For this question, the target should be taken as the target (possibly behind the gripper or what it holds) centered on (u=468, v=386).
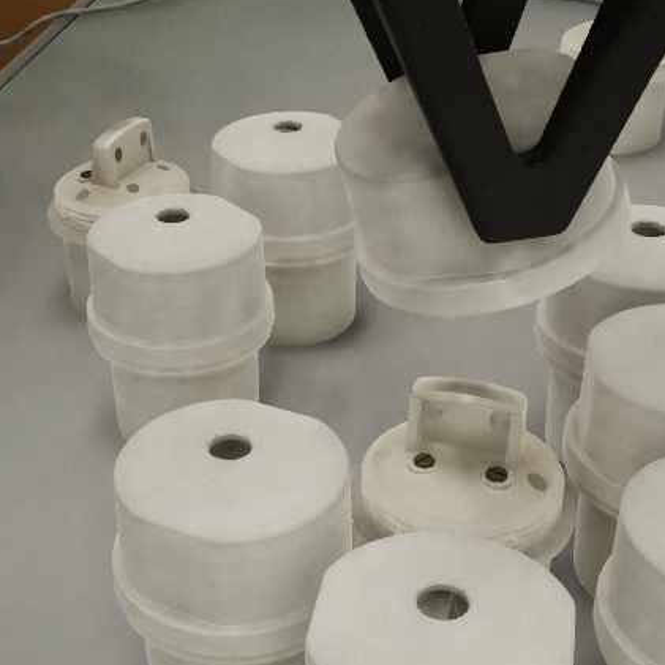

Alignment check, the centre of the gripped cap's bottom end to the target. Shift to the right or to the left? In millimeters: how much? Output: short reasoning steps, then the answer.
Lower end at (492, 236), target at (468, 386)
Gap along the axis ≈ 39.5 mm
Pushed straight on, it lands at (481, 411)
Its miss has a component of 14.1 px to the right
Scale that way ≈ 4.96 px/mm
Offset = 14.1 / 4.96 = 2.8 mm
Final answer: 2.8 mm left
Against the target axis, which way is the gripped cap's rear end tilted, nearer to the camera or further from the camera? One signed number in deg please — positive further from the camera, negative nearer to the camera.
-5
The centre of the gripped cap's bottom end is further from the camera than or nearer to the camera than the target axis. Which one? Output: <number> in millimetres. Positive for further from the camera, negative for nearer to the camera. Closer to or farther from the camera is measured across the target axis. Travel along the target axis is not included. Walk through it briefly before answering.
Lower end at (492, 236), target at (468, 386)
Gap along the axis ≈ 39.5 mm
Pushed straight on, it lands at (481, 411)
Its miss has a component of 24.2 px nearer to the camera
Scale that way ≈ 2.71 px/mm
Offset = 24.2 / 2.71 = 8.9 mm
Final answer: -8.9
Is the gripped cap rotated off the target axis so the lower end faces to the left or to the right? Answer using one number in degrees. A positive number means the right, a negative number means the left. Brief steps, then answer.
Lower end at (492, 236)
10 mm back along its center line: (480, 190)
If it were straight, that would be at (495, 187)
The difference has a component of 14.9 px to the left
At about 5.58 px/mm, that's 14.9 / 5.58 = 2.7 mm
Its rear end leans asin(2.7 / 10) = 16° that way, so its lower end points to the right
Final answer: 16
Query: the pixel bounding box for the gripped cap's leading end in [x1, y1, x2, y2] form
[361, 164, 631, 317]
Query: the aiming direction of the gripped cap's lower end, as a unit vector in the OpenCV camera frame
[0.32, 0.79, 0.53]
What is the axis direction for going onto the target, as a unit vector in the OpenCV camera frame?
[0.04, 0.85, 0.52]
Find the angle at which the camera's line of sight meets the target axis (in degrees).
57
